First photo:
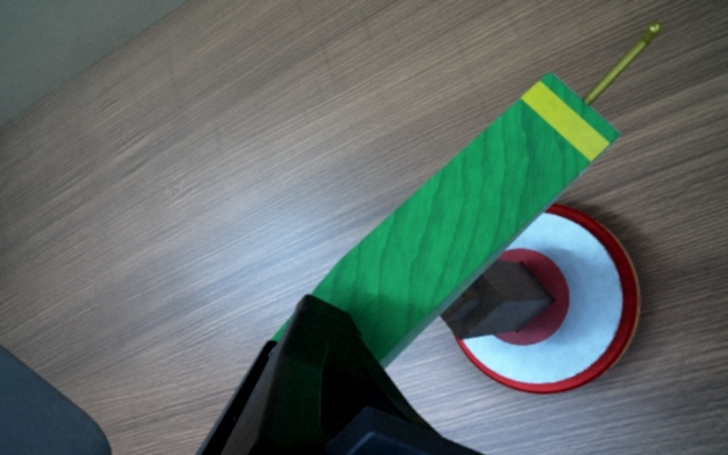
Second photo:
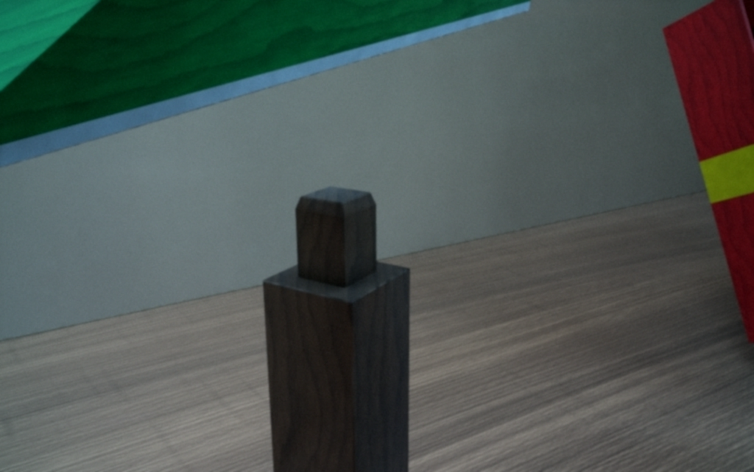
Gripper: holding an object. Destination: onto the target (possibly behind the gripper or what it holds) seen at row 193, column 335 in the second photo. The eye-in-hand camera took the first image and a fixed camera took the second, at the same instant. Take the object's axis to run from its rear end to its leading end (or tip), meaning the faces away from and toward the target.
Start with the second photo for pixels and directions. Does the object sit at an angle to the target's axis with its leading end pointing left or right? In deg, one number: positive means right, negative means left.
-6.3
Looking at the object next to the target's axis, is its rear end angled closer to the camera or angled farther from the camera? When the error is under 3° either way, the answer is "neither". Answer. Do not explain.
closer
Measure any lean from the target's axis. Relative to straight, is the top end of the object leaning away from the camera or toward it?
It leans 11.7 degrees toward the camera.
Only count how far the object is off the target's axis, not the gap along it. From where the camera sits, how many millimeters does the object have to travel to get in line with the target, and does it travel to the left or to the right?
1.5 mm, to the right
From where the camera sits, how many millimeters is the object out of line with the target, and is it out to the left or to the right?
1.5 mm, to the left
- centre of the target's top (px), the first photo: (443, 297)
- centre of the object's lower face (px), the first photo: (400, 298)
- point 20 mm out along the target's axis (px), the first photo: (422, 297)
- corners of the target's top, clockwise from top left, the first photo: (423, 295), (445, 275), (464, 299), (441, 319)
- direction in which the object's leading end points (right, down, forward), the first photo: [0.43, -0.12, 0.90]
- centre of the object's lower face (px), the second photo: (325, 42)
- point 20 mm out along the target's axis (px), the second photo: (334, 108)
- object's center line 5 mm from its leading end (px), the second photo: (327, 19)
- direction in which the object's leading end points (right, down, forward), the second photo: [-0.12, 0.87, 0.47]
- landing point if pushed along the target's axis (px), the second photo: (329, 194)
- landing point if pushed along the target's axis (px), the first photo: (439, 298)
